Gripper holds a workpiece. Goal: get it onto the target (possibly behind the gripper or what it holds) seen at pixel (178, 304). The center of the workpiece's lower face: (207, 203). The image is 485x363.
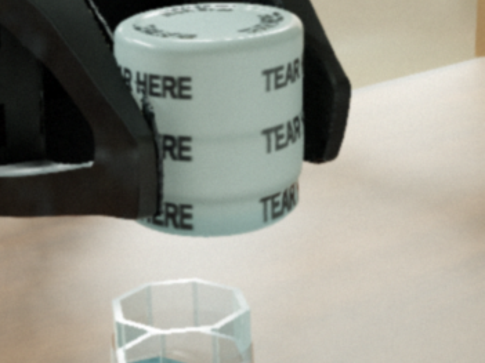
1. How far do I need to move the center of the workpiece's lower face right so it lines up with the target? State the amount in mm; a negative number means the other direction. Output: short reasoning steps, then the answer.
Leading end at (207, 203), target at (178, 304)
Gap along the axis ≈ 20.2 mm
Pushed straight on, it lands at (211, 306)
Its miss has a component of 32.4 px right
Scale that way ≈ 5.39 px/mm
Offset = 32.4 / 5.39 = 6.0 mm
Answer: -6.0
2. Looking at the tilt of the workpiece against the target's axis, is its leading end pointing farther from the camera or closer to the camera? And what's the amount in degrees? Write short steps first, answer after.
If it were straight, the workpiece would be seen about 72° from end-on
It's seen about 68° from end-on
Its top leans 72 - 68 = 4° closer to the camera, so its leading end points farther from the camera
Answer: farther, 4 degrees
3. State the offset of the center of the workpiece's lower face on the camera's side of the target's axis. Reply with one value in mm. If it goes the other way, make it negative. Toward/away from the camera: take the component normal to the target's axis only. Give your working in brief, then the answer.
Leading end at (207, 203), target at (178, 304)
Gap along the axis ≈ 20.2 mm
Pushed straight on, it lands at (211, 306)
Its miss has a component of 3.9 px closer to the camera
Scale that way ≈ 2.1 px/mm
Offset = 3.9 / 2.1 = 1.9 mm
Answer: 1.9
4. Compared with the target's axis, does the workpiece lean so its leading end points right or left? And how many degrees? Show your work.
Leading end at (207, 203)
30 mm back along its center line: (207, 36)
If it were straight, that would be at (201, 33)
The difference has a component of 5.7 px right
At about 6.06 px/mm, that's 5.7 / 6.06 = 0.9 mm
Its top leans asin(0.9 / 30) = 2° that way, so its leading end points left
Answer: left, 2 degrees
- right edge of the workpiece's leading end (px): (298, 201)
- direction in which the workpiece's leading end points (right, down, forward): [0.07, 0.89, 0.44]
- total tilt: 5 degrees
